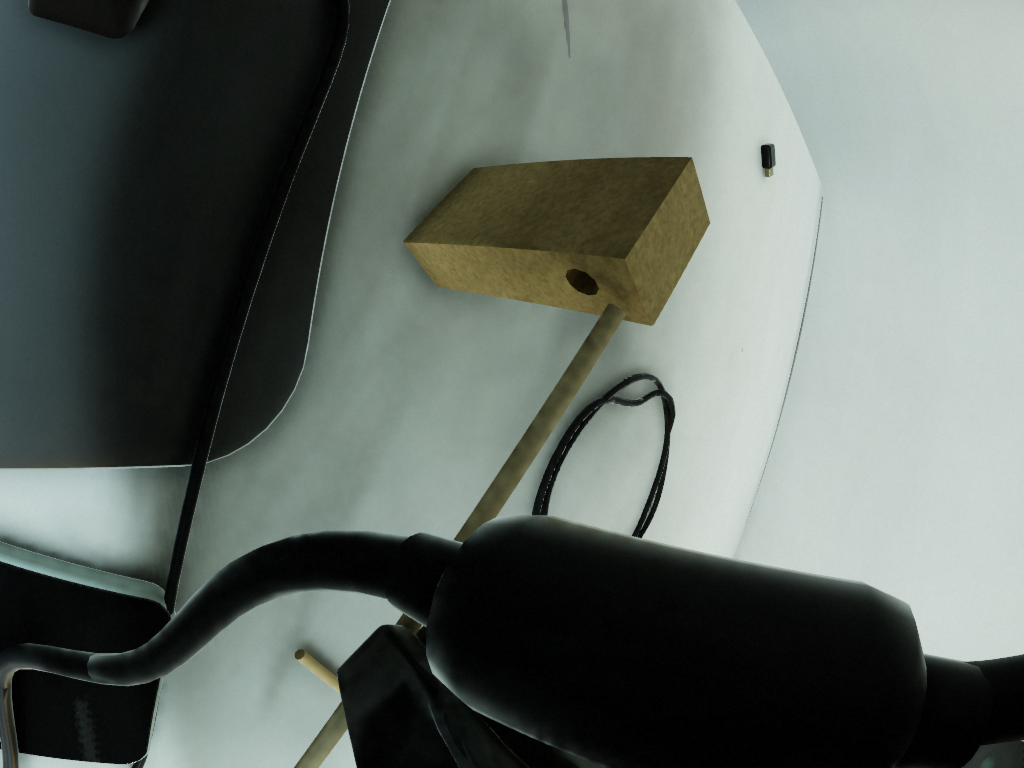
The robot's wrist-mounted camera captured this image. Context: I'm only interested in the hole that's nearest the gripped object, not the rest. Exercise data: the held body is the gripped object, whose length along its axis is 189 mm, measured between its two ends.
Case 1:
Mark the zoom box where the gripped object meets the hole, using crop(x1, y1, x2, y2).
crop(520, 220, 740, 440)
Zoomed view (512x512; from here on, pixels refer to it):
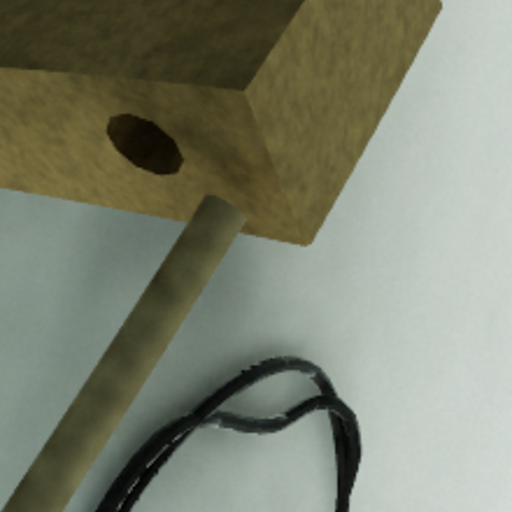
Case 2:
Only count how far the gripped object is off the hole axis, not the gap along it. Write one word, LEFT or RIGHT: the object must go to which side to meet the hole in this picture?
LEFT
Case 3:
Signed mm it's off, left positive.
-9.3 mm
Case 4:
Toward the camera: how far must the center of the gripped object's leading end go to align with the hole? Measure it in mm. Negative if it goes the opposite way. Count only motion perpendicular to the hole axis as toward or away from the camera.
-4.5
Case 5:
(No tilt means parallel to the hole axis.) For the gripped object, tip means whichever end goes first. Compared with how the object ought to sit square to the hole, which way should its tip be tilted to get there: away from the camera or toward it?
Away from the camera
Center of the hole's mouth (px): (144, 145)
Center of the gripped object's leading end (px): (225, 208)
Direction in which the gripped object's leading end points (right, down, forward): [0.55, -0.84, 0.04]
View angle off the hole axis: 58°
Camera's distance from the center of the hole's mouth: 10.9 cm
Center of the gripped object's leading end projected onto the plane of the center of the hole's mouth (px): (243, 180)
